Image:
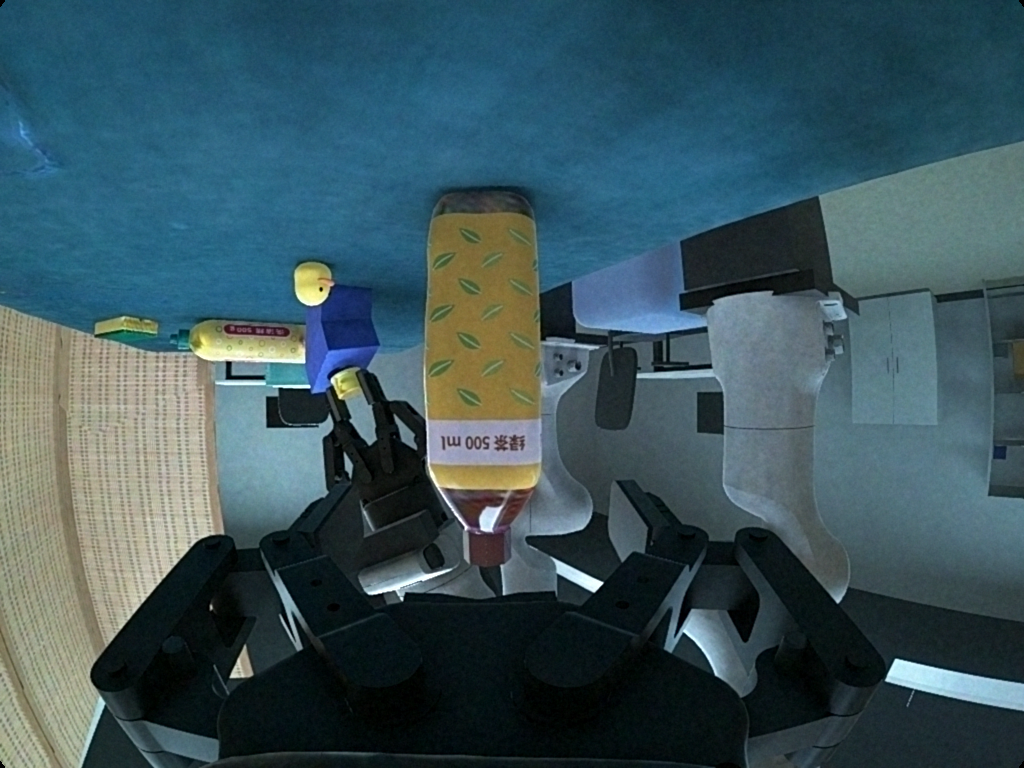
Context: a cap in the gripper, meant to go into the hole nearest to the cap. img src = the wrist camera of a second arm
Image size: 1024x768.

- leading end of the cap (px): [345, 374]
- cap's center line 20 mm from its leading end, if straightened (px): [350, 391]
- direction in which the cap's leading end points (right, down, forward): [-0.43, -0.89, 0.12]
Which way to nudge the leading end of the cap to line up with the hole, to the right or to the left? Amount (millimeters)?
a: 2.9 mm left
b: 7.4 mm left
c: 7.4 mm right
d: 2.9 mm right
a
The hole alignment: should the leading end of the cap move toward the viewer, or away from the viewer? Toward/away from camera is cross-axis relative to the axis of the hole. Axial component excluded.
away
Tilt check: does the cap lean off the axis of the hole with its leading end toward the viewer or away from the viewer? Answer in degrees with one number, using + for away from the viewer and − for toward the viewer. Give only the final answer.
-8
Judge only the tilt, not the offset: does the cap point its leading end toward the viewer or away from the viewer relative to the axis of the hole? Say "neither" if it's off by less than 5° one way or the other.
toward
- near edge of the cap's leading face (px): [344, 369]
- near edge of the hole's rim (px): [340, 366]
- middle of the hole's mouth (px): [342, 373]
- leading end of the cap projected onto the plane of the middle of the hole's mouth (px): [343, 366]
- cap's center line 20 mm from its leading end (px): [352, 391]
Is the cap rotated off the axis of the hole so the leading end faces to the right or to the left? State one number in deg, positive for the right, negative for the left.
-5
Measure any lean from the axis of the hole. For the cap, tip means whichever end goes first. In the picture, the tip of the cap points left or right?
left
